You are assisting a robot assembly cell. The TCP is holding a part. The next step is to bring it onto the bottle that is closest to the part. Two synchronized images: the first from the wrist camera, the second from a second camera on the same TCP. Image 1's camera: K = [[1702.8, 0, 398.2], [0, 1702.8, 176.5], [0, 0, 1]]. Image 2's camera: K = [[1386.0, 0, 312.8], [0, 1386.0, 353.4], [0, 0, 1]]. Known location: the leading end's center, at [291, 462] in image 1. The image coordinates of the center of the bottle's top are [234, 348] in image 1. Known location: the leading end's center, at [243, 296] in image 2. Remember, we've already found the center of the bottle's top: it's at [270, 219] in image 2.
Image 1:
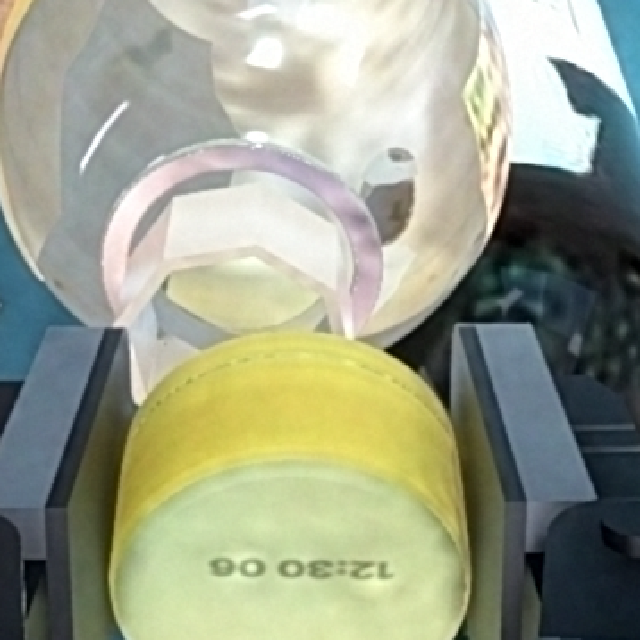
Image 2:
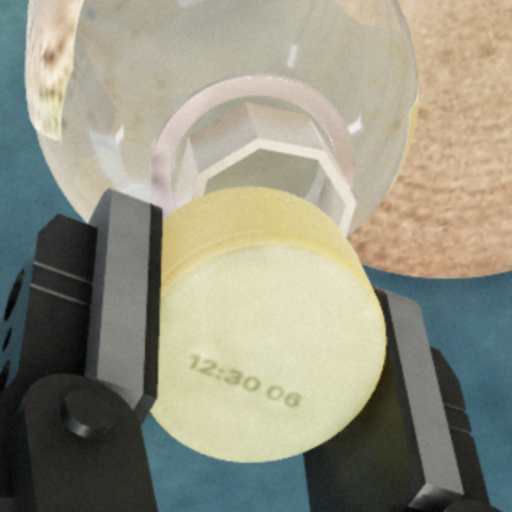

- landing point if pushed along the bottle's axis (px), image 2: [221, 220]
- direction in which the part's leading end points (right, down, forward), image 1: [-0.05, -0.51, 0.86]
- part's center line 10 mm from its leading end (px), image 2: [255, 331]
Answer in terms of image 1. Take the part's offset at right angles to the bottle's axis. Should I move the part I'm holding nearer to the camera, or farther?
I should move it farther.
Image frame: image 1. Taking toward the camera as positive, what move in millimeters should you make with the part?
-3 mm
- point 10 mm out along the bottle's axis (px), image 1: [229, 405]
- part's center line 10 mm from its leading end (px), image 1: [291, 538]
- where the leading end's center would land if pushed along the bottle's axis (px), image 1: [296, 326]
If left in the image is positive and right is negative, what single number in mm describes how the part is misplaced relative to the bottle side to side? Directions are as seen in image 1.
-6 mm
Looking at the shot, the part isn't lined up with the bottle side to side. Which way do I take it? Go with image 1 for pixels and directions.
Left
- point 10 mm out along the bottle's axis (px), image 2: [281, 251]
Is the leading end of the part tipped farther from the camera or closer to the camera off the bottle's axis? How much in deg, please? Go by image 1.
2 degrees closer
